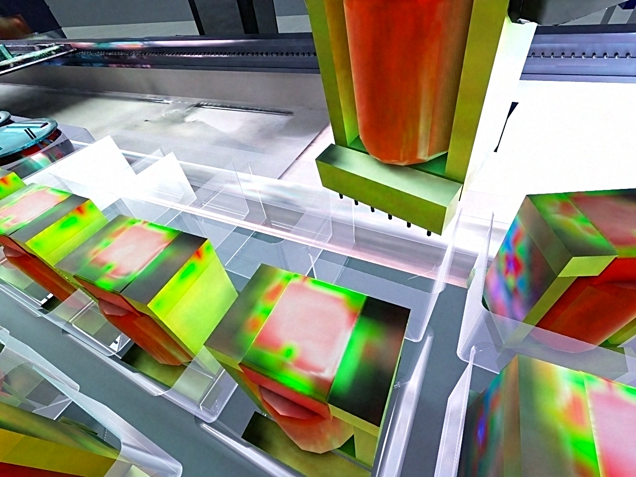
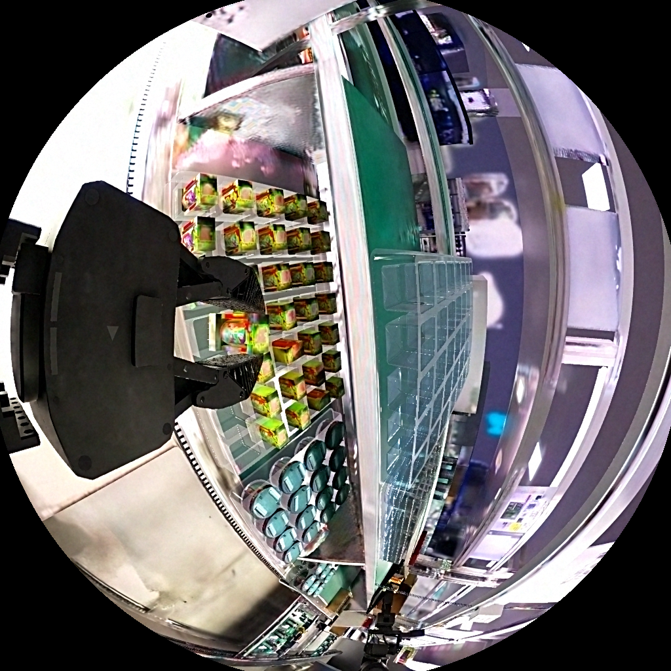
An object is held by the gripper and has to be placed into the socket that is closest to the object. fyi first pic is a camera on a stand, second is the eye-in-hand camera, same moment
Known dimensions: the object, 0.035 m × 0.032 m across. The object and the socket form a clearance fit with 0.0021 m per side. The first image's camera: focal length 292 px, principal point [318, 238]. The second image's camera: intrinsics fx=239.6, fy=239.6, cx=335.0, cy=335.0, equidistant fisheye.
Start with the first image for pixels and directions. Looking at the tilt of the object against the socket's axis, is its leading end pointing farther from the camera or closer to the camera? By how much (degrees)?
10° farther

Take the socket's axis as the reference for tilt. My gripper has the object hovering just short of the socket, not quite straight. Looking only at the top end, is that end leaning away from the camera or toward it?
Toward the camera.

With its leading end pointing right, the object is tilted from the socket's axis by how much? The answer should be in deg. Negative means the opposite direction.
4

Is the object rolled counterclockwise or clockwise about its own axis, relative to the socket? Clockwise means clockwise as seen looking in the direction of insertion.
clockwise

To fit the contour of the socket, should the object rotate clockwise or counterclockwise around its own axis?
counterclockwise

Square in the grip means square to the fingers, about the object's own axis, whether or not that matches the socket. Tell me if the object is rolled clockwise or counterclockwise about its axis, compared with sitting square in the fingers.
counterclockwise

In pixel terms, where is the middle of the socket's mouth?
[387, 225]

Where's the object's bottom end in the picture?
[411, 176]

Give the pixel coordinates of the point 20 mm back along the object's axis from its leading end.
[415, 107]

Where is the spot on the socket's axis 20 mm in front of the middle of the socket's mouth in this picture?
[392, 171]

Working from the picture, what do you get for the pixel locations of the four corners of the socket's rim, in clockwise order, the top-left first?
[352, 179], [465, 200], [442, 296], [301, 252]

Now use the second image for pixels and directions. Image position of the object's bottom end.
[220, 331]

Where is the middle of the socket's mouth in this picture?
[213, 335]

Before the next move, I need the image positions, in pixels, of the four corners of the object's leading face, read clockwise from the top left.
[207, 317], [232, 318], [231, 344], [207, 346]

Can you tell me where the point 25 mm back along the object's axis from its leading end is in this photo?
[238, 332]

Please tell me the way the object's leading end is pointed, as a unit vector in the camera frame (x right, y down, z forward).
[-0.93, -0.04, 0.38]

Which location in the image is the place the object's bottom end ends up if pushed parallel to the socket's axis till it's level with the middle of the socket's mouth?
[211, 330]

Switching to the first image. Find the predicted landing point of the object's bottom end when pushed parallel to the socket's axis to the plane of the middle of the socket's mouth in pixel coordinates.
[404, 226]
